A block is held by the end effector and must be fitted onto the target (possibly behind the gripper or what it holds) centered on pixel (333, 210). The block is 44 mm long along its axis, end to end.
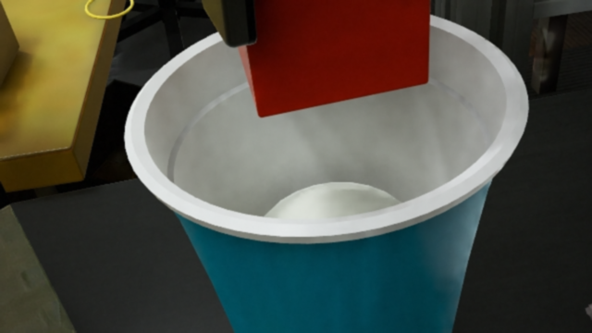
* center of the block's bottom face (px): (324, 60)
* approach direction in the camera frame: [0.11, 0.77, 0.63]
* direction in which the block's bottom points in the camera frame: [0.11, 0.78, 0.62]
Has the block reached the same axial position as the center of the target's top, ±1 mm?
no
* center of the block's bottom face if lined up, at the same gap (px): (320, 92)
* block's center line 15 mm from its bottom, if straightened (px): (319, 10)
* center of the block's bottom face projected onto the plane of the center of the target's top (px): (335, 175)
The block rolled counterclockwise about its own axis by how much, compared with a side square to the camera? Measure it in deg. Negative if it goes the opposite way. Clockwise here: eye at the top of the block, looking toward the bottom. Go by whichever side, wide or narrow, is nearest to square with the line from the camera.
11.3
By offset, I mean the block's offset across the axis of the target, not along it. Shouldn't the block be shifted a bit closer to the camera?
Yes
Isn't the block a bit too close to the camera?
No
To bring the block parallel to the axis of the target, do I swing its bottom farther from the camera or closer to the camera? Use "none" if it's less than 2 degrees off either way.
none
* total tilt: 0.6 degrees
